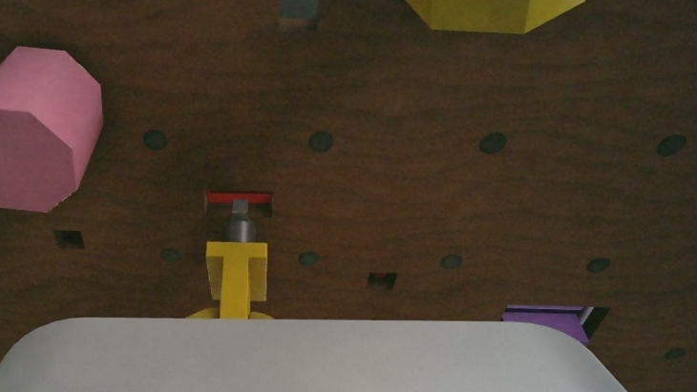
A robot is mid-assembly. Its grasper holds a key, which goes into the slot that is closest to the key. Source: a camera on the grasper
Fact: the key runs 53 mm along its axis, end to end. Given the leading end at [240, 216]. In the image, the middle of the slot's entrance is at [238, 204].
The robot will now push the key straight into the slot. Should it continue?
Not yet. Tilt the key's back end 16° toward the camera, pivoting on its leading end. Move the key 0.8 mm left. Then push it straight in.
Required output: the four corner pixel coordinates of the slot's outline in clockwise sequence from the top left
[203, 190], [273, 191], [272, 217], [205, 215]
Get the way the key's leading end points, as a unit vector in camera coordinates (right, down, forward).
[0.06, -0.87, 0.48]
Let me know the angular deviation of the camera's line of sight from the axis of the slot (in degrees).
41°
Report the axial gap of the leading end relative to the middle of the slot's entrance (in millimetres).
4.3 mm
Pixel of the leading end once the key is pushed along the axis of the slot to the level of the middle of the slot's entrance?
[241, 205]
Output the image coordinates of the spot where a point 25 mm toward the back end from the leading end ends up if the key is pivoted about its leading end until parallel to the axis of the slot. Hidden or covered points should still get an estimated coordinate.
[236, 288]
